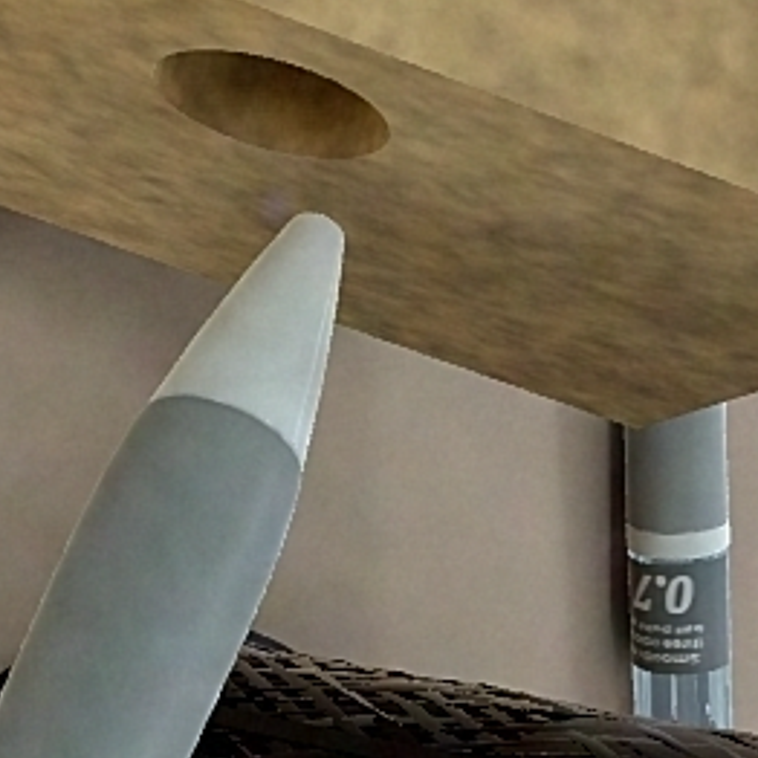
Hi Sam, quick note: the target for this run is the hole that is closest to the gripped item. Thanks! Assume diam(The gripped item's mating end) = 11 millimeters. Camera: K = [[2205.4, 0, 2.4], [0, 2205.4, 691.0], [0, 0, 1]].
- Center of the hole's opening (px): (269, 106)
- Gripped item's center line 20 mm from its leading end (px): (191, 509)
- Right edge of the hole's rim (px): (389, 139)
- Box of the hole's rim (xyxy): [151, 49, 388, 158]
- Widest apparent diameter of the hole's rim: 246 px
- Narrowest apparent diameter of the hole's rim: 89 px
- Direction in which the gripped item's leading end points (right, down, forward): [0.40, -0.85, 0.34]
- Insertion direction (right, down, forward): [0.29, -0.95, 0.07]
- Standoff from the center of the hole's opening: 5.2 mm
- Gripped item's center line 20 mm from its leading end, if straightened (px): (222, 553)
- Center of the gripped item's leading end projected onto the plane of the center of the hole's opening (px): (343, 147)

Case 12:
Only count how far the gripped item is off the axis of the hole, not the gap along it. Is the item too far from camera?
Yes

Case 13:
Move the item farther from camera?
No

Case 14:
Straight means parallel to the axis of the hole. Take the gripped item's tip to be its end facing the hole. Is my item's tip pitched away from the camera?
Yes.

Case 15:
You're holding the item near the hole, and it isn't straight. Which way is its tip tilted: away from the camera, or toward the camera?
away

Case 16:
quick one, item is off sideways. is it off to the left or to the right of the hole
to the right

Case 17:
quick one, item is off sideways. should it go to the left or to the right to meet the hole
to the left
